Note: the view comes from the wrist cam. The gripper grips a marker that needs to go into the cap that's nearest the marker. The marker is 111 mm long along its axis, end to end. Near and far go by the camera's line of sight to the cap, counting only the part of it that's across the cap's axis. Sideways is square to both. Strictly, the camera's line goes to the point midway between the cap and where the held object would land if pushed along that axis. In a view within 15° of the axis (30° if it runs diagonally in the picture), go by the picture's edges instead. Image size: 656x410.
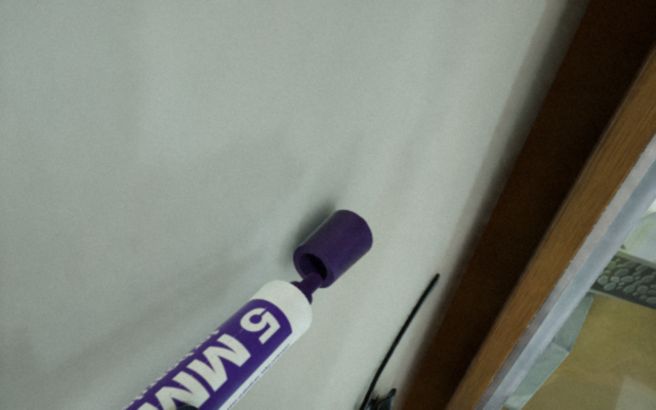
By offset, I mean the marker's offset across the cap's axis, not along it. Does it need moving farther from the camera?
Yes.

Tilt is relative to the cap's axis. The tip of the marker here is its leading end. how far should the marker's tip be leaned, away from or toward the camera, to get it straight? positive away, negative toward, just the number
-10°

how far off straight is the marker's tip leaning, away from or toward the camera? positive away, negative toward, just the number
+10°

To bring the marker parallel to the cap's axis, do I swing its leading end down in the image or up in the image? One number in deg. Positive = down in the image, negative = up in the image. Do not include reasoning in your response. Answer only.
0
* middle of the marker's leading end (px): (318, 276)
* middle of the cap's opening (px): (312, 267)
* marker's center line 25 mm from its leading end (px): (274, 318)
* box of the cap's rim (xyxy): [298, 253, 326, 282]
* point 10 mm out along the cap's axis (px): (294, 284)
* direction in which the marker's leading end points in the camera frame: [0.46, -0.35, 0.82]
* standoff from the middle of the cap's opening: 7.9 mm
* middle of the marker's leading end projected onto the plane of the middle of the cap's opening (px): (332, 262)
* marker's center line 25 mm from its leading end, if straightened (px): (267, 325)
